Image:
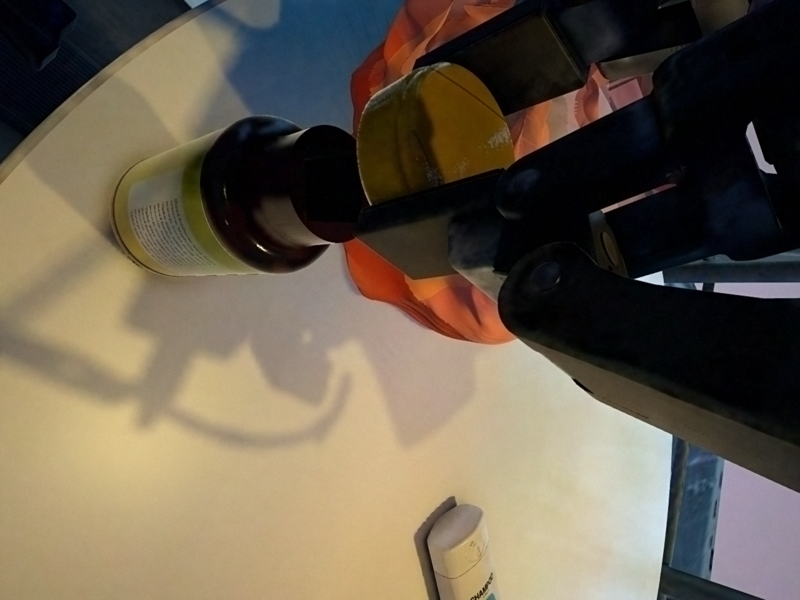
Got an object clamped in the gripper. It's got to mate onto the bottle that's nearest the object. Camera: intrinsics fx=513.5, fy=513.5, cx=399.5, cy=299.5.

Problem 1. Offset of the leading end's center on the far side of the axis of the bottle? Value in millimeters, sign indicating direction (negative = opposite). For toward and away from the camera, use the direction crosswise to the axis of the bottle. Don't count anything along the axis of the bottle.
0
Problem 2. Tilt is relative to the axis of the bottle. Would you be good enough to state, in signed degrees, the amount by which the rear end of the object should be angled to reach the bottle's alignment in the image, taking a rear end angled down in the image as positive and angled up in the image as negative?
+6°
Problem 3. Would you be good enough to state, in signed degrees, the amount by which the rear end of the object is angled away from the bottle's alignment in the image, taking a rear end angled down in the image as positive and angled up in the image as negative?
-6°
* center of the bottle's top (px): [335, 185]
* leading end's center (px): [417, 169]
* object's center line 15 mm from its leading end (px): [467, 152]
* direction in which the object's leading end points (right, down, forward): [-0.72, 0.08, 0.69]
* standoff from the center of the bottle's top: 30 mm
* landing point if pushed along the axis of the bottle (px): [336, 185]
